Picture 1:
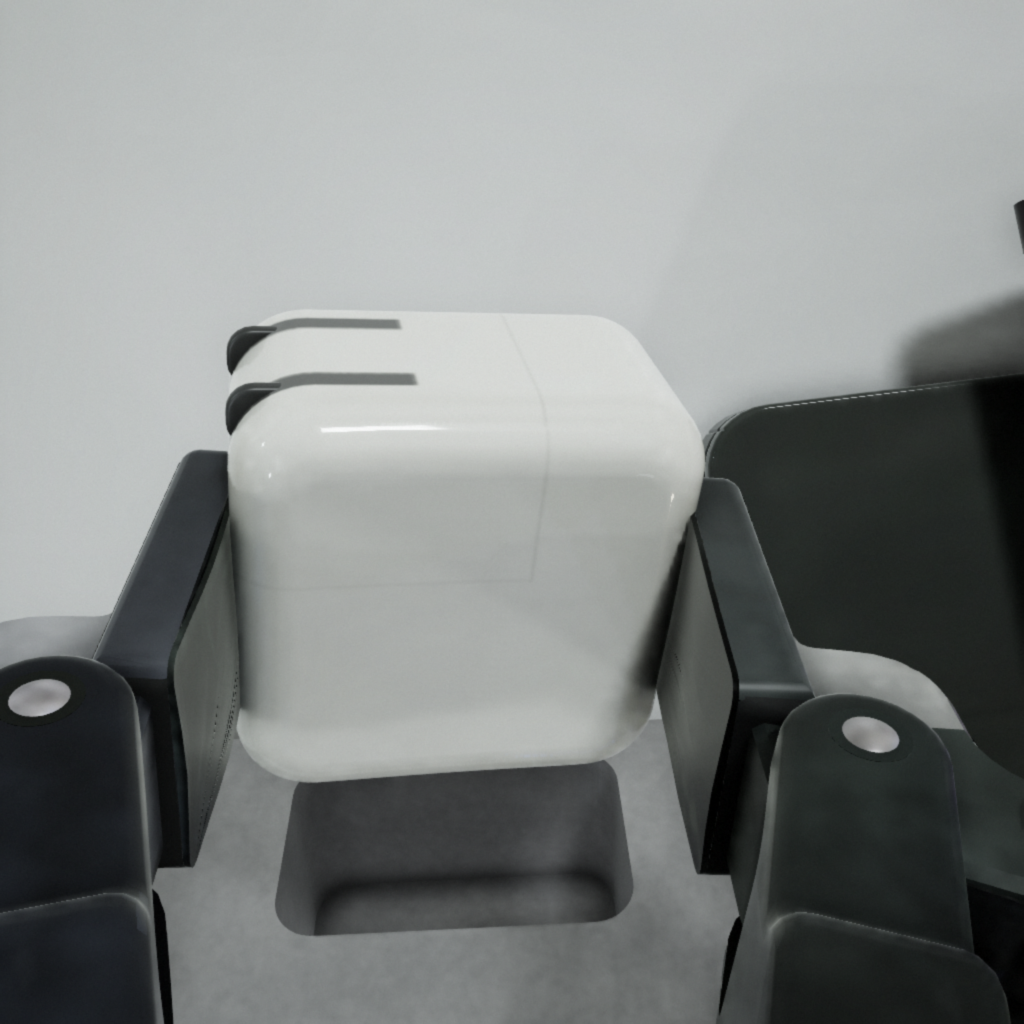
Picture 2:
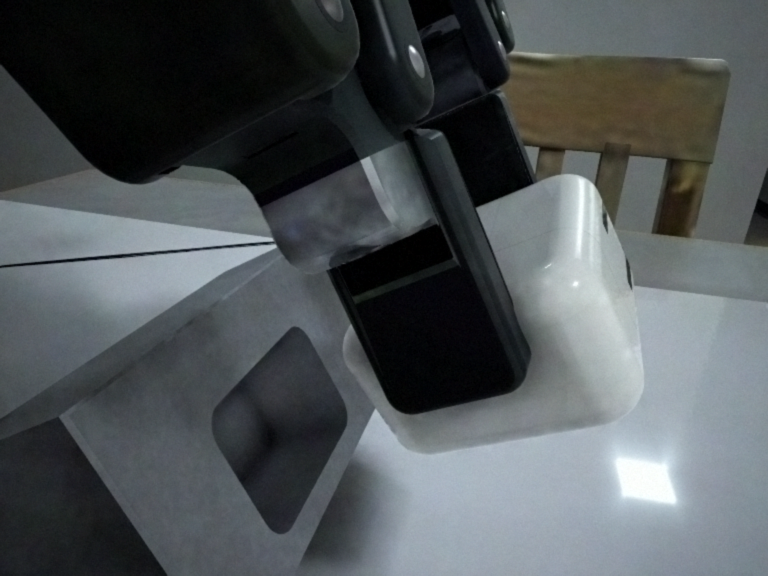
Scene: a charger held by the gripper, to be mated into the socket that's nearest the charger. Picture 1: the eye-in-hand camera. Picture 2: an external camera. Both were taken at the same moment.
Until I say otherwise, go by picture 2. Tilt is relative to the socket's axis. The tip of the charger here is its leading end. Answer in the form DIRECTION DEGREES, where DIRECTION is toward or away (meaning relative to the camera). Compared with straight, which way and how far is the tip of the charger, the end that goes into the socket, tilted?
away 7.1
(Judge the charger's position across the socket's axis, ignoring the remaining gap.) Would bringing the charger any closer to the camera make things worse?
Yes
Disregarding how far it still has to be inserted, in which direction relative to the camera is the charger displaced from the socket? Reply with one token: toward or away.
toward
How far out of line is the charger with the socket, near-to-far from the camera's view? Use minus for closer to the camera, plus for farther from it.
-3.0 mm
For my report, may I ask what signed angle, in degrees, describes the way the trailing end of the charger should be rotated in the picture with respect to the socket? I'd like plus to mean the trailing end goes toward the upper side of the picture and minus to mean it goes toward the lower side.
+2.9°
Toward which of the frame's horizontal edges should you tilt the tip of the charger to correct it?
Toward the bottom edge
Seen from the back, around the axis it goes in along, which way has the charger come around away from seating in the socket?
Counterclockwise
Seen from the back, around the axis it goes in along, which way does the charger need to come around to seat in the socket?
Clockwise
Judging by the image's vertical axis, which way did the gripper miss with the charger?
Up
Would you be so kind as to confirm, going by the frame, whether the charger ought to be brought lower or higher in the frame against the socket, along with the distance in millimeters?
Lower, 8.6 mm
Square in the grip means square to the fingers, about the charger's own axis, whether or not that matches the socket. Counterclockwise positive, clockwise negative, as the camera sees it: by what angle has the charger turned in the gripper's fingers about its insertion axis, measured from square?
10.0°
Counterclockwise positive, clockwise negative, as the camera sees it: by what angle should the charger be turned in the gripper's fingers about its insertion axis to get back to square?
-10.0°
